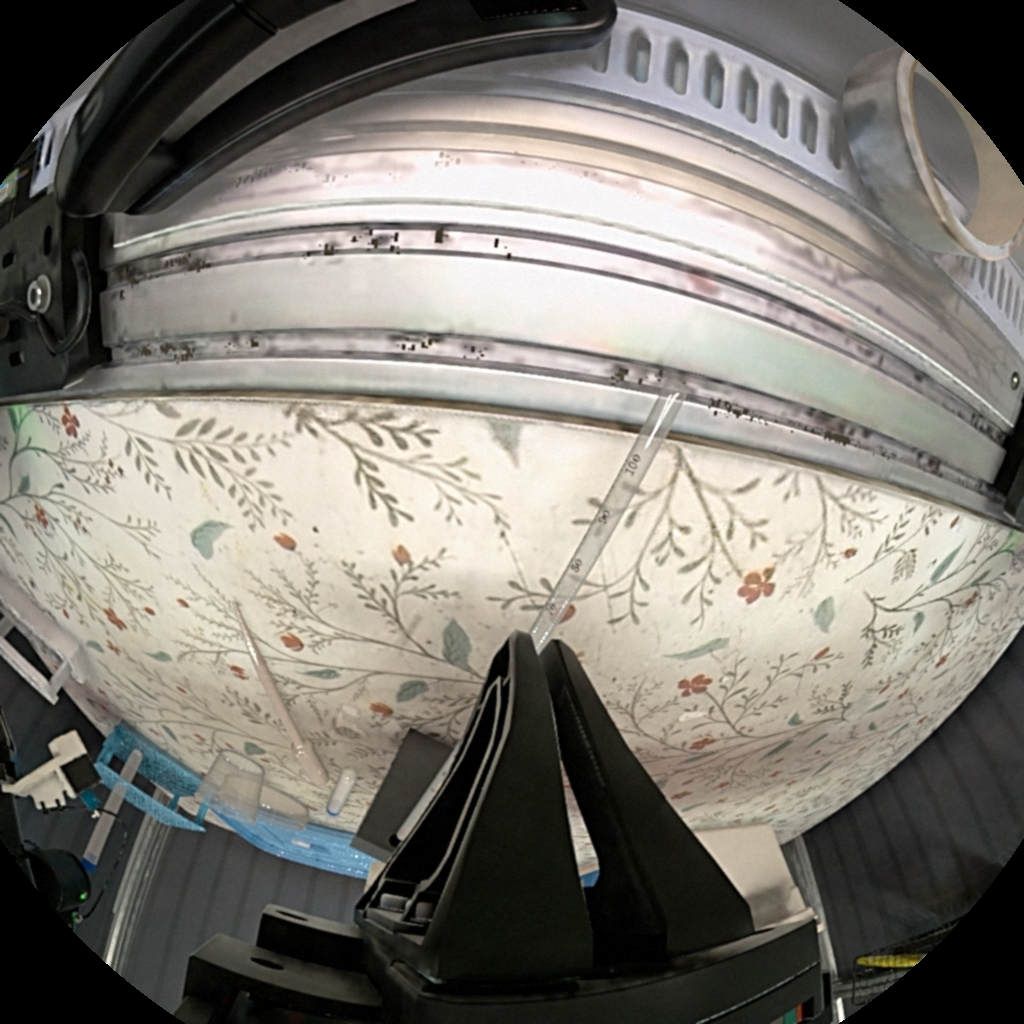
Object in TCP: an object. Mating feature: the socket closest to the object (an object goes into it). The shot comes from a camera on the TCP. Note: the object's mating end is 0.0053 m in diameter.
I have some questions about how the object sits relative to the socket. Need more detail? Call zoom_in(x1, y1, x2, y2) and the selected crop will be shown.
zoom_in(350, 800, 450, 900)
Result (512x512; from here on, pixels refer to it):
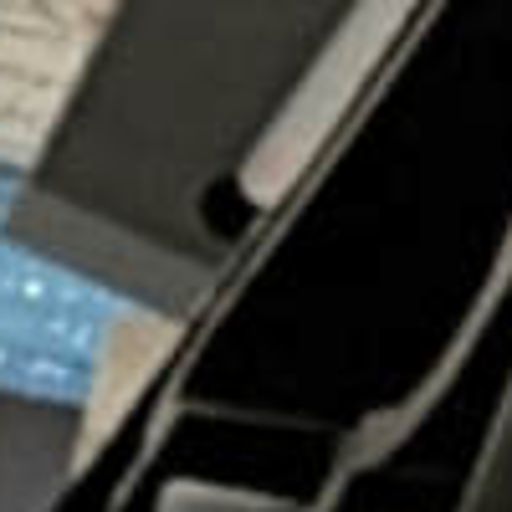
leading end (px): (264, 187)
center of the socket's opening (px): (237, 209)
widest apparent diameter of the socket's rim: 79 px
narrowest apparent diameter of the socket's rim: 68 px
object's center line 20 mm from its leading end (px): (323, 108)
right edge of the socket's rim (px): (276, 217)
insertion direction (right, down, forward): [-0.41, 0.79, 0.46]
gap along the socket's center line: 0 mm
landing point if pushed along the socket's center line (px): (263, 188)
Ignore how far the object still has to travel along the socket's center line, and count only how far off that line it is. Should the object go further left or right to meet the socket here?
left
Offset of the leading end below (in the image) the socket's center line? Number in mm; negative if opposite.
-3
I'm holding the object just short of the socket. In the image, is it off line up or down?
up
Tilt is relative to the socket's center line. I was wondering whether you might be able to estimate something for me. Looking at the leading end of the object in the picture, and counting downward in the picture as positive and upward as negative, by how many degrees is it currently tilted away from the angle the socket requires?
+9°
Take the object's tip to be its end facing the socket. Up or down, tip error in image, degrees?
Down 9°
